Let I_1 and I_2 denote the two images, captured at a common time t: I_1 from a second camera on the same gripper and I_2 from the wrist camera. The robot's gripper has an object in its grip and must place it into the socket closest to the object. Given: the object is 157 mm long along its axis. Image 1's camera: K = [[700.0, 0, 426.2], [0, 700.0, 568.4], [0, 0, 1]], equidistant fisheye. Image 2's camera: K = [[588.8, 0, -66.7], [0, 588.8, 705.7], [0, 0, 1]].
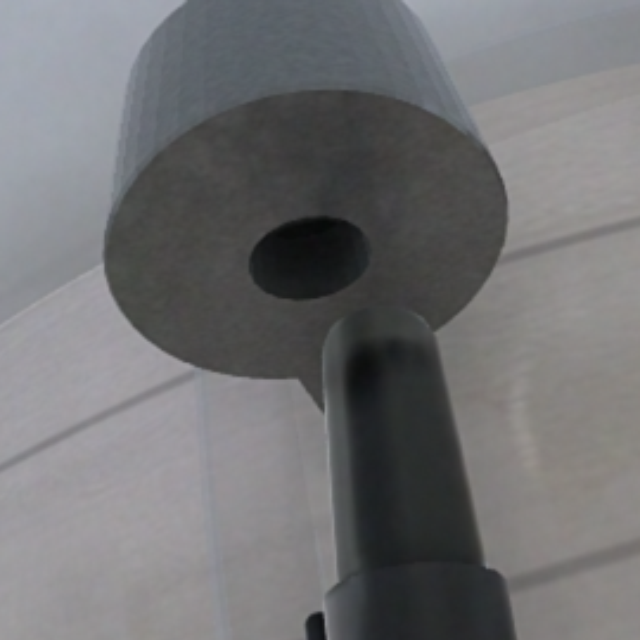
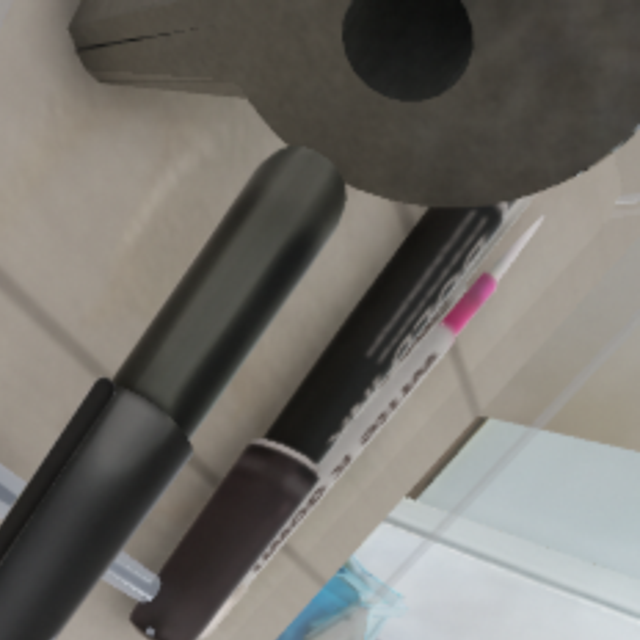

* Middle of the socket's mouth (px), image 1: (310, 260)
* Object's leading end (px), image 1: (377, 332)
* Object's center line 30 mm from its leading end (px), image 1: (411, 576)
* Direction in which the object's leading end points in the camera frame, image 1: [-0.14, -0.92, 0.36]
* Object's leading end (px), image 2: (309, 179)
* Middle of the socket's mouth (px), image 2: (404, 42)
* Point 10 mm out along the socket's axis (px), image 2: (331, 148)
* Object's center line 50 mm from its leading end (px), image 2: (63, 536)
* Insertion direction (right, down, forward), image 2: [0.52, -0.77, -0.36]
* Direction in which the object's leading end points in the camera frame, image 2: [0.54, -0.79, -0.29]
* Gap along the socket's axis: 9.6 mm
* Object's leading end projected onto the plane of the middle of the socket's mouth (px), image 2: (370, 89)
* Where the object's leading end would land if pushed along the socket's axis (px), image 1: (363, 273)
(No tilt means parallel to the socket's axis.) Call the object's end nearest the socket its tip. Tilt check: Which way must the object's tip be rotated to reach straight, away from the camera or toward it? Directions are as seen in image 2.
The tip must be rotated 5° toward the camera.
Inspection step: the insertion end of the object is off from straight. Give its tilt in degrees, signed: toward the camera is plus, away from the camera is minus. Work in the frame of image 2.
-5°
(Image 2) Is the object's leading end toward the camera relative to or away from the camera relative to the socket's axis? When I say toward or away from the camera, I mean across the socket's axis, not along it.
Away
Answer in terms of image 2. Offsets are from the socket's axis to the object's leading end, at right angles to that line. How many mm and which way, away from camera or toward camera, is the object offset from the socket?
7.2 mm away from the camera.
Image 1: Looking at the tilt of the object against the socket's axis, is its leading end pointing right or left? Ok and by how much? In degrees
Right, 4 degrees
